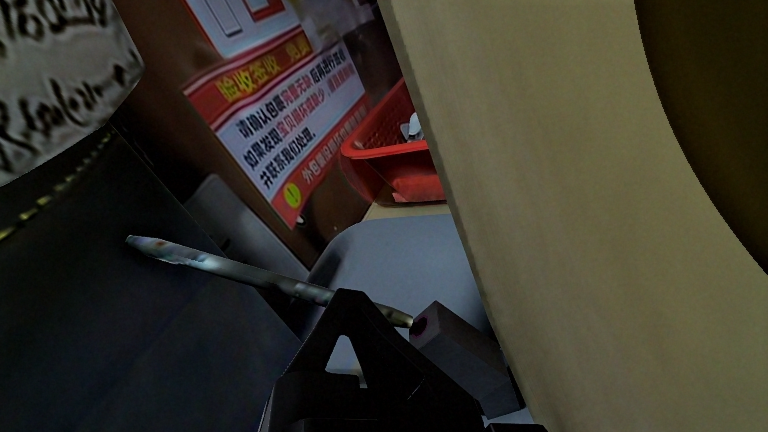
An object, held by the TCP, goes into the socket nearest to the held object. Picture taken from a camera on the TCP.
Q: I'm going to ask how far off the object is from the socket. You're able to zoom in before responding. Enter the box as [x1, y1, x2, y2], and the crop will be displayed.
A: [340, 270, 440, 370]
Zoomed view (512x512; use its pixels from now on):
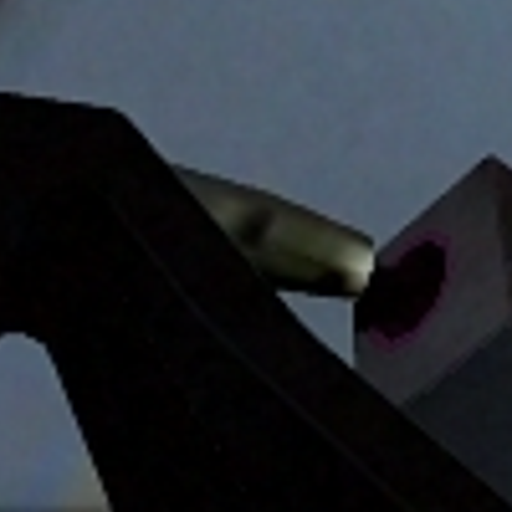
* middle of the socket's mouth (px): (410, 289)
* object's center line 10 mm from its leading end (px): (268, 240)
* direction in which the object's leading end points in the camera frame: [0.95, 0.31, 0.11]
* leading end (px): (362, 268)
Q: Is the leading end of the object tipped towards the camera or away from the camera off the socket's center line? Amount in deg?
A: towards, 11 deg
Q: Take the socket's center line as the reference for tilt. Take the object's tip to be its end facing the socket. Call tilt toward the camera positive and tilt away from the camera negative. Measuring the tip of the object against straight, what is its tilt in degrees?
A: +11°
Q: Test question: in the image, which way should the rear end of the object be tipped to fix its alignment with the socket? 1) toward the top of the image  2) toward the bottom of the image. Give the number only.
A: 1
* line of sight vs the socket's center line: 61 deg
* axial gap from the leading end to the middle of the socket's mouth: 4 mm
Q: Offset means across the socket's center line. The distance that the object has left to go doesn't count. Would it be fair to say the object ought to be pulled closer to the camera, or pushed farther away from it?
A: pulled
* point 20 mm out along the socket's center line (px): (253, 184)
